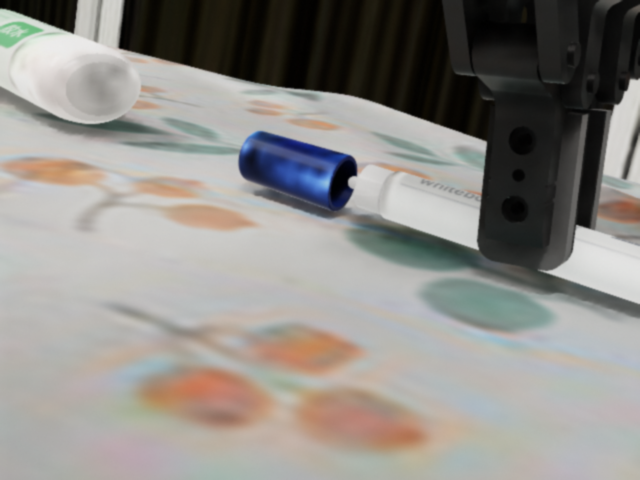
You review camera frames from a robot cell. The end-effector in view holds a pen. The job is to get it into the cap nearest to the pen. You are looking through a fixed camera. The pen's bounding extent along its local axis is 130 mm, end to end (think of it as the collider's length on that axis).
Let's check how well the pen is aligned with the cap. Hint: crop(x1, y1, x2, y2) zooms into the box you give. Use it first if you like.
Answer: crop(290, 80, 470, 260)
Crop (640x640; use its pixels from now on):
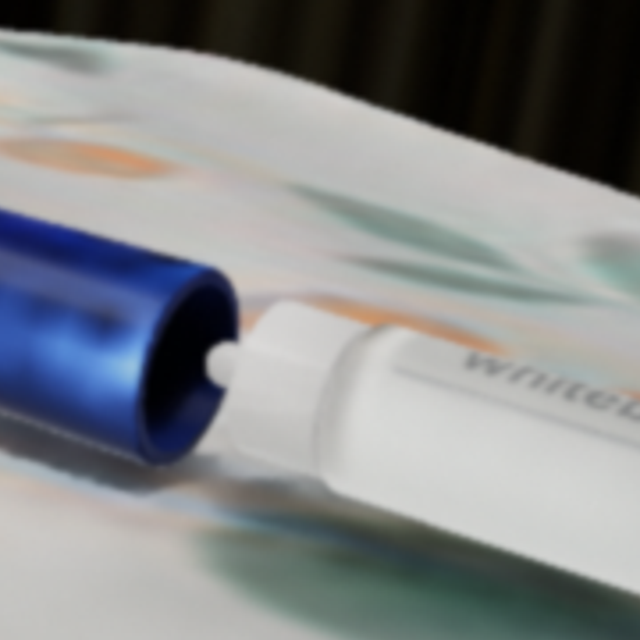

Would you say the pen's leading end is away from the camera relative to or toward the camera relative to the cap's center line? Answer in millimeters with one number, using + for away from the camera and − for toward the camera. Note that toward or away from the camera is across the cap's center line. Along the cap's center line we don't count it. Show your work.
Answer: Leading end at (209, 358), cap at (189, 369)
Gap along the axis ≈ 0.9 mm
Pushed straight in, it lands at (200, 355)
Its miss has a component of 6.2 px away from the camera
Scale that way ≈ 5.61 px/mm
Offset = 6.2 / 5.61 = 1.1 mm
Answer: 1.1

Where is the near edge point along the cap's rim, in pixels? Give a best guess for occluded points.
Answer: (151, 357)

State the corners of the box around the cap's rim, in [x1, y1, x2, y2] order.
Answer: [143, 284, 233, 453]

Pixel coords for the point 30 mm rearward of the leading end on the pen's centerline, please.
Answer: (554, 468)

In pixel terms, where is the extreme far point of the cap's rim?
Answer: (225, 380)

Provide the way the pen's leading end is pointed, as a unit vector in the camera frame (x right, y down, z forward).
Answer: [-0.84, -0.30, 0.45]

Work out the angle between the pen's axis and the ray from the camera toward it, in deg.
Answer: 64°
